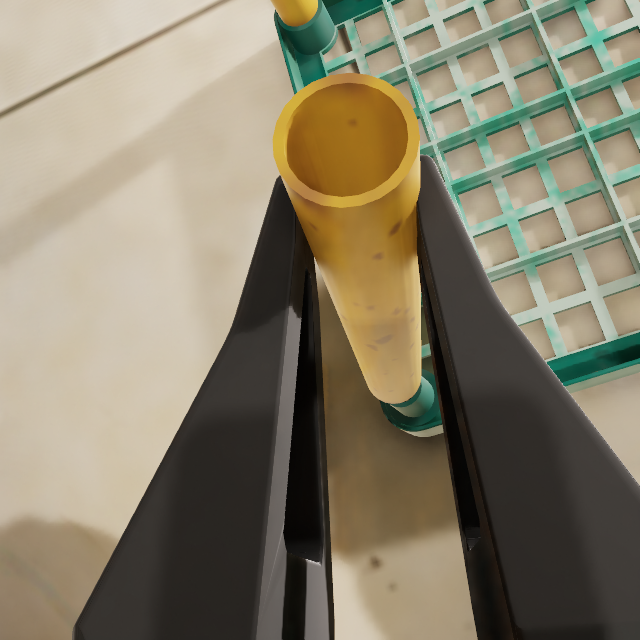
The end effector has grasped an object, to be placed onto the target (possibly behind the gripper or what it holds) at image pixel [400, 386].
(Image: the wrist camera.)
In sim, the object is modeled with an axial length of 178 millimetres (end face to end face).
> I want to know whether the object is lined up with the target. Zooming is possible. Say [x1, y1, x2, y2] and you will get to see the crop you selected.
[300, 310, 440, 450]
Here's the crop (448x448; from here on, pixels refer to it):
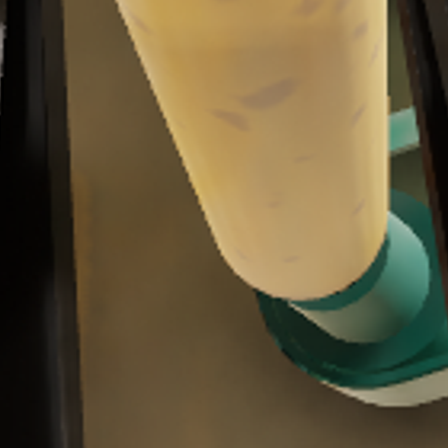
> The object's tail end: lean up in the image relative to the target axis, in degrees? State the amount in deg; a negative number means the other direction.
-1
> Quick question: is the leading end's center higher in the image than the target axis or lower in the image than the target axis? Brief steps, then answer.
Leading end at (299, 212), target at (322, 244)
Gap along the axis ≈ 9.9 mm
Pushed straight on, it lands at (320, 229)
Its miss has a component of 15.5 px up in the image
Scale that way ≈ 8.57 px/mm
Offset = 15.5 / 8.57 = 1.8 mm
Answer: Higher
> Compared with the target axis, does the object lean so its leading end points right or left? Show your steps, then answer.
Leading end at (299, 212)
50 mm back along its center line: (279, 116)
If it were straight, that would be at (170, 108)
The difference has a component of 106.6 px right
At about 10.51 px/mm, that's 106.6 / 10.51 = 10.1 mm
Its tail end leans asin(10.1 / 50) = 12° that way, so its leading end points left
Answer: Left
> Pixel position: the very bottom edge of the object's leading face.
(301, 300)
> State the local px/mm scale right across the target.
8.5
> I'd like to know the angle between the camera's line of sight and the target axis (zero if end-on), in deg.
17
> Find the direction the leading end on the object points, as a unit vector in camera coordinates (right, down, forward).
[0.13, 0.25, 0.96]
